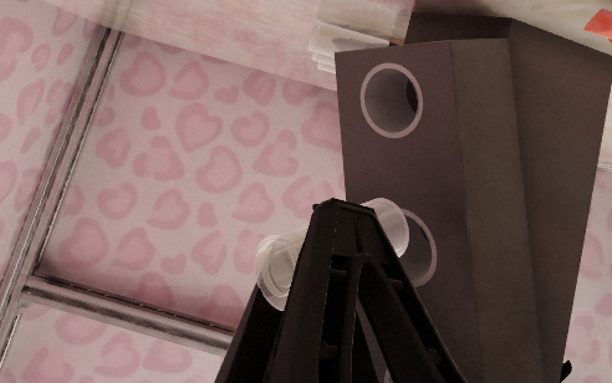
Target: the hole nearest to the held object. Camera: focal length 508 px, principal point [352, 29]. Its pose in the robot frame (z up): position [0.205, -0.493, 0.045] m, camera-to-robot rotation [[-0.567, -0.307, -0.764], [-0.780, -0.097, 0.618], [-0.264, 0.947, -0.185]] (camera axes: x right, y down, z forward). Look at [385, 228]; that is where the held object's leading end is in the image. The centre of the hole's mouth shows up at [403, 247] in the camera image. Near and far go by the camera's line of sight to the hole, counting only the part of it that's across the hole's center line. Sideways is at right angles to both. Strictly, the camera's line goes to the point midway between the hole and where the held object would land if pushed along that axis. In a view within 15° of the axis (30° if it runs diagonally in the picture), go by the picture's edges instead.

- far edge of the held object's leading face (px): [367, 239]
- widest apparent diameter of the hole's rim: 71 px
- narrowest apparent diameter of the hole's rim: 51 px
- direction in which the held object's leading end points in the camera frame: [0.67, 0.04, 0.74]
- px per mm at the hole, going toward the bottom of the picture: 4.1
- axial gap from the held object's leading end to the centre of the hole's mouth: 6.0 mm
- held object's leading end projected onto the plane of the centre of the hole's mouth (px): [398, 221]
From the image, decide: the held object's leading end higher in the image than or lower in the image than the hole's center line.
higher
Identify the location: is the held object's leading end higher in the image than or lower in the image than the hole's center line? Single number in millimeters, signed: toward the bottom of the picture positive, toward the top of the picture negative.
-6.1
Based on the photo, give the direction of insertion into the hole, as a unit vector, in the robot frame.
[-0.95, 0.00, -0.31]
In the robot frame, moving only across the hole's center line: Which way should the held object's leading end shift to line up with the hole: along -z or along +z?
+z
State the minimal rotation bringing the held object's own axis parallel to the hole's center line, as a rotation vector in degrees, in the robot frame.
[1, -2, -4]
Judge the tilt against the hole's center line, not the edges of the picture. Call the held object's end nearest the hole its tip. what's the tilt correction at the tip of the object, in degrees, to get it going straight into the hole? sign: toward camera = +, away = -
-1.5°
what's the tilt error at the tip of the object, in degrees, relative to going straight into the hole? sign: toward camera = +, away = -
+1.5°
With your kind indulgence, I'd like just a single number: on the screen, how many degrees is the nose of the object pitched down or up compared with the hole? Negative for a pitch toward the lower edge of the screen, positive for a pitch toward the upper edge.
-4.1°
